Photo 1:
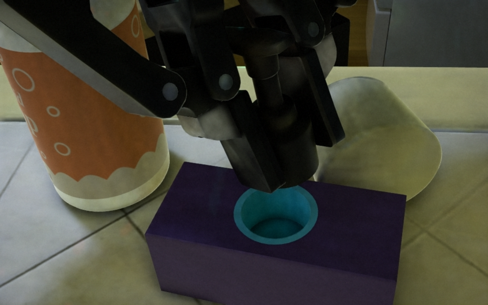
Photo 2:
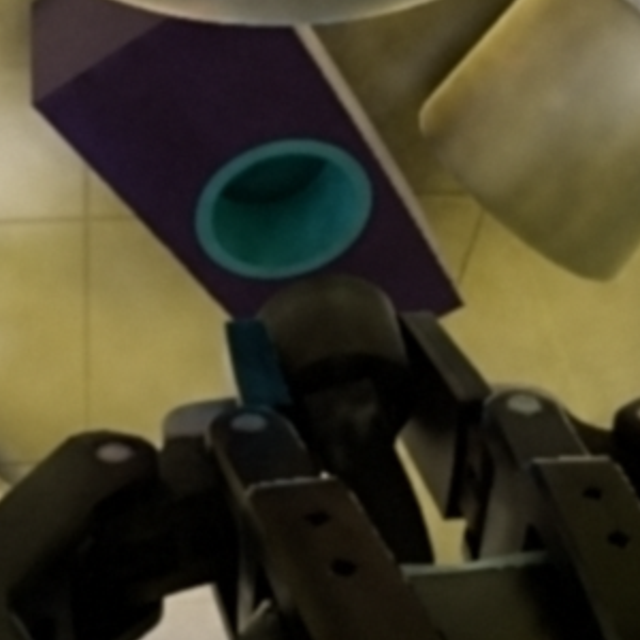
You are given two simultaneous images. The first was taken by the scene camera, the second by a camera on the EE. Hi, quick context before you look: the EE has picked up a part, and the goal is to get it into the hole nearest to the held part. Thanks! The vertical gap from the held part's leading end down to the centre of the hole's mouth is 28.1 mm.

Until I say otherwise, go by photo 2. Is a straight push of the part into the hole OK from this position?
Not yet. Tilt the part's tail end 7 deg away from the camera, pivoting on its leading end. Move the part 5.0 mm towards the camera. Then slide it straight in.
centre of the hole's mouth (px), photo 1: (275, 211)
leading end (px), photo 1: (284, 165)
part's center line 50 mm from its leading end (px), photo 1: (263, 52)
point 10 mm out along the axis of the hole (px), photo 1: (274, 194)
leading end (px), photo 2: (322, 330)
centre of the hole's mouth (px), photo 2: (284, 212)
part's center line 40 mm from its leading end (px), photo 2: (367, 499)
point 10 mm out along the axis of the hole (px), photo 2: (295, 246)
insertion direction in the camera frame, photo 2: [-0.09, -0.72, 0.68]
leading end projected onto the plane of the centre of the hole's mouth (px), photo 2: (291, 229)
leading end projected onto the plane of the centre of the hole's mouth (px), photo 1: (286, 214)
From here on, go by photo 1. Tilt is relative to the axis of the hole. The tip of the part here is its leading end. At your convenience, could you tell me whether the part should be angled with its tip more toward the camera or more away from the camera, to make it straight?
Away
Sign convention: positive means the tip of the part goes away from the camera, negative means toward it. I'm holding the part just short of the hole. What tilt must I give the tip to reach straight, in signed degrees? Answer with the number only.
3
